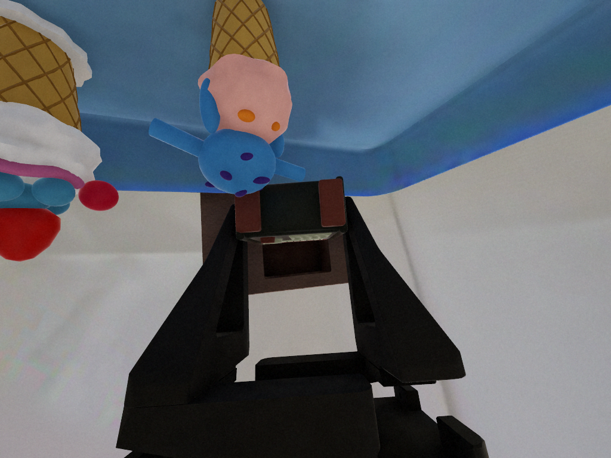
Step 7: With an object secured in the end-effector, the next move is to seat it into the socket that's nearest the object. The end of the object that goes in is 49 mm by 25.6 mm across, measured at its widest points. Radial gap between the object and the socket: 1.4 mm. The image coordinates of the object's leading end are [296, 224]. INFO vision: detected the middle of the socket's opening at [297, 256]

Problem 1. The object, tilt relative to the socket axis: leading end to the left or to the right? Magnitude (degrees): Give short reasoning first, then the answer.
Leading end at [296, 224]
50 mm back along its center line: [291, 210]
If it were straight, that would be at [310, 207]
The difference has a component of 18.8 px to the left
At about 2.07 px/mm, that's 18.8 / 2.07 = 9.1 mm
Its rear end leans asin(9.1 / 50) = 10° that way, so its leading end points to the right
So: Right, 10°

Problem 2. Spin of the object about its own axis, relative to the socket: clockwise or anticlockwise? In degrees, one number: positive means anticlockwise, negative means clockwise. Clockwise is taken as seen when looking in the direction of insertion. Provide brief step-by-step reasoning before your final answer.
Across its leading end, its midline runs from [261, 226] to [331, 222]
Matched to the socket, that would run from [261, 227] to [331, 221]
So it's rolled about 1° clockwise
So: -1

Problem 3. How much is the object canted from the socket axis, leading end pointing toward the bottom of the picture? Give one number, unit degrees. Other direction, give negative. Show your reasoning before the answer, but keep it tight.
Leading end at [296, 224]
50 mm back along its center line: [291, 210]
If it were straight, that would be at [310, 207]
The difference has a component of 3.9 px toward the bottom of the picture
At about 2.04 px/mm, that's 3.9 / 2.04 = 1.9 mm
Its rear end leans asin(1.9 / 50) = 2° that way, so its leading end points toward the top of the picture
So: -2

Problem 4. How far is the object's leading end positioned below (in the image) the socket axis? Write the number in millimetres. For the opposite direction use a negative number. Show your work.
Leading end at [296, 224], socket at [297, 256]
Gap along the axis ≈ 21.7 mm
Pushed straight in, it lands at [292, 229]
Its miss has a component of 27.6 px toward the top of the picture
Scale that way ≈ 1.29 px/mm
Offset = 27.6 / 1.29 = 21.4 mm
So: -21.4

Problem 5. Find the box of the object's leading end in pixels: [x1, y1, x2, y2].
[260, 204, 332, 244]

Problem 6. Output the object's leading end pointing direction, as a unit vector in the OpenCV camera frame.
[0.01, 0.11, 0.99]

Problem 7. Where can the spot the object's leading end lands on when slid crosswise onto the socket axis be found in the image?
[301, 255]

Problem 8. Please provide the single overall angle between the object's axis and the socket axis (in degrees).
11°
